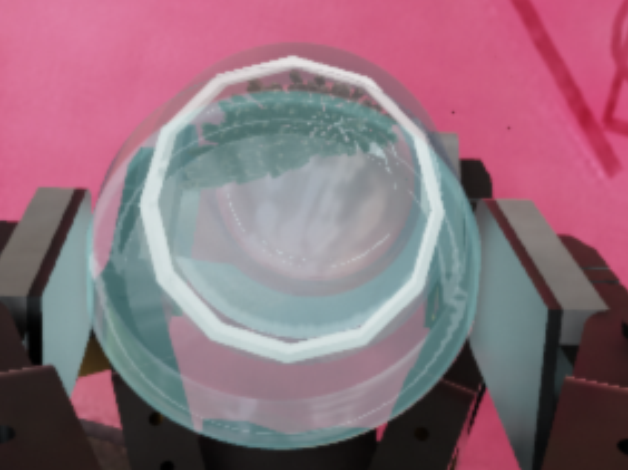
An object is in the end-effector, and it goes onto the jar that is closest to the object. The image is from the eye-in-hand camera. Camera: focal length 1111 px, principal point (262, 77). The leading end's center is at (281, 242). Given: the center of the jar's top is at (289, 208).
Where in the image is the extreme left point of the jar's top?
(140, 207)

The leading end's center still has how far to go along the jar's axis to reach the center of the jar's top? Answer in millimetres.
Unclear when looking along the axis: probably 10 to 29 mm. A look from the side would help.

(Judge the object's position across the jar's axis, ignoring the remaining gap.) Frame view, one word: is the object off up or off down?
down

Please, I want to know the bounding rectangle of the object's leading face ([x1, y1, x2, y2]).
[93, 65, 467, 402]

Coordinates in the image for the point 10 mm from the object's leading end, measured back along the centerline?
(282, 276)

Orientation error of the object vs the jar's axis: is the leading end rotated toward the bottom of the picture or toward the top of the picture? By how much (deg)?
22° up

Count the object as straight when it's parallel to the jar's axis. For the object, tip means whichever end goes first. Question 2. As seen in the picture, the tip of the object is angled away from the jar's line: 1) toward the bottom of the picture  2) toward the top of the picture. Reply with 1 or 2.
2

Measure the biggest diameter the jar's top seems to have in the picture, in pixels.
303

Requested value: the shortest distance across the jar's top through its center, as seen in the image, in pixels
296

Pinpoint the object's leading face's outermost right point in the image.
(468, 237)

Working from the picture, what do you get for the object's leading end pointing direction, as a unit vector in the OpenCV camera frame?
[-0.01, -0.32, 0.95]

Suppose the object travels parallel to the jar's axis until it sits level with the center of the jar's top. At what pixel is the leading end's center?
(287, 234)

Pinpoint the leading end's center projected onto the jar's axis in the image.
(284, 213)
